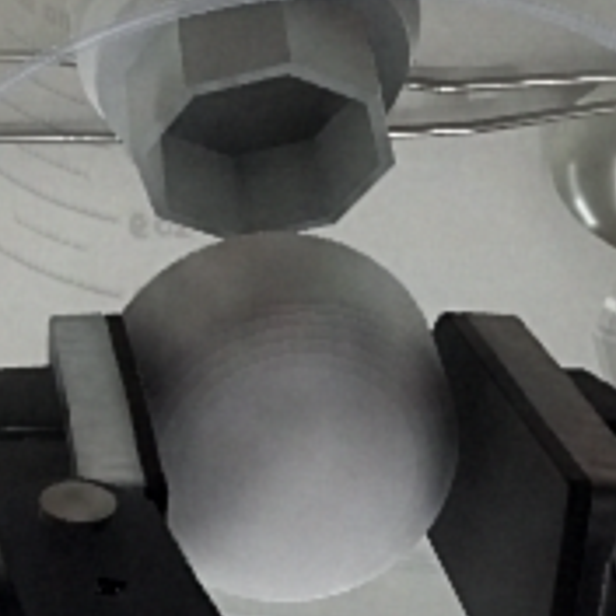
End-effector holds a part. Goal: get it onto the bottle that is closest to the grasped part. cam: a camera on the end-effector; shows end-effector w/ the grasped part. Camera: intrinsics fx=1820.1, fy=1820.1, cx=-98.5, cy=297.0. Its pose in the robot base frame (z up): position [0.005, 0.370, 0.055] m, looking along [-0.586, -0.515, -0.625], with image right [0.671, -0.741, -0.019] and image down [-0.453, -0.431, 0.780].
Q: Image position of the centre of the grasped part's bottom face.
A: (265, 394)
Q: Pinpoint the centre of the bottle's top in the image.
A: (263, 158)
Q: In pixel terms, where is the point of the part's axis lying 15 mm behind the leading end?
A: (296, 466)
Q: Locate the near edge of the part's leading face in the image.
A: (230, 237)
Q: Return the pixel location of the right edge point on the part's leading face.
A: (438, 364)
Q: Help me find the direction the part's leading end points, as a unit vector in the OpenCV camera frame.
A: [0.01, -0.36, 0.93]
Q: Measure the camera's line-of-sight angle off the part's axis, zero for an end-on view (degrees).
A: 26°
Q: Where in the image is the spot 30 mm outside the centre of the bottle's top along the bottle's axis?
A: (298, 403)
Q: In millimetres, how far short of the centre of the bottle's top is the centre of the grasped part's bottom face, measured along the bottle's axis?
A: 25.5 mm
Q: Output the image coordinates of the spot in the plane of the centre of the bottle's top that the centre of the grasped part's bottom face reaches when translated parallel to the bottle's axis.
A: (239, 192)
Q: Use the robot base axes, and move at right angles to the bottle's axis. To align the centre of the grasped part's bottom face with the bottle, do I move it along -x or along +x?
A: +x
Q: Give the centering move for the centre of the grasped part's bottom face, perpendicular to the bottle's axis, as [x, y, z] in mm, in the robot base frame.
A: [4.8, 2.1, 0.0]
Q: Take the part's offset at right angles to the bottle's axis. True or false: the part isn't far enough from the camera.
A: False
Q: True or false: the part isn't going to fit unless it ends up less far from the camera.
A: True
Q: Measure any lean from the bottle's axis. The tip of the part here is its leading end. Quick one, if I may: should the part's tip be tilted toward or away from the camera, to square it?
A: Toward
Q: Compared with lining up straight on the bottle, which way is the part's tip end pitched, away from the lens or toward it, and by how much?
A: Away from the lens, 29°
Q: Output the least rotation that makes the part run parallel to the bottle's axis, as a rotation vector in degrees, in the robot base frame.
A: [20, -23, 0]
